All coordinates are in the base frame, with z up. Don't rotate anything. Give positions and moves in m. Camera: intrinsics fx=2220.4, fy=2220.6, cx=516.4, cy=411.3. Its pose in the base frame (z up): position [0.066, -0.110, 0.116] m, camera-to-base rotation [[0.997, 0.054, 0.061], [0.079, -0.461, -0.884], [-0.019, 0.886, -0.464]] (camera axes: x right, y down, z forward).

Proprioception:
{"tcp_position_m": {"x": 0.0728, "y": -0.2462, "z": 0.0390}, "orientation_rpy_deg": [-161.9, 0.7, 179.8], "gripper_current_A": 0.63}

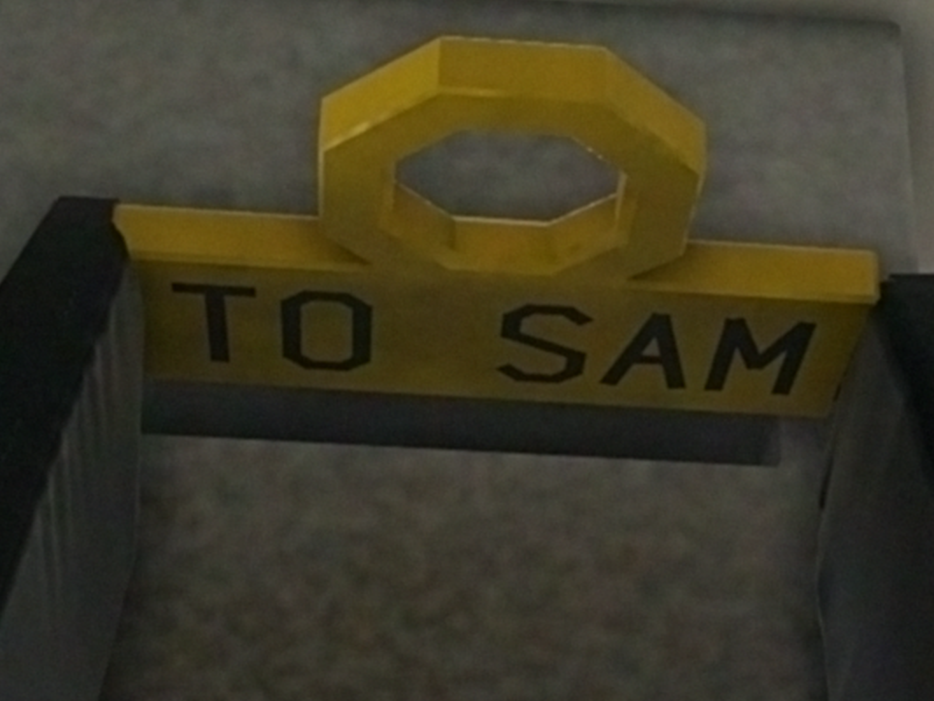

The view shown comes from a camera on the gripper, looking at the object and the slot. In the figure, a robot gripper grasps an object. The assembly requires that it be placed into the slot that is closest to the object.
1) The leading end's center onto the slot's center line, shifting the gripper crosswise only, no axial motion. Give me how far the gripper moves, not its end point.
{"x": -0.0026, "y": 0.0000, "z": -0.0001}
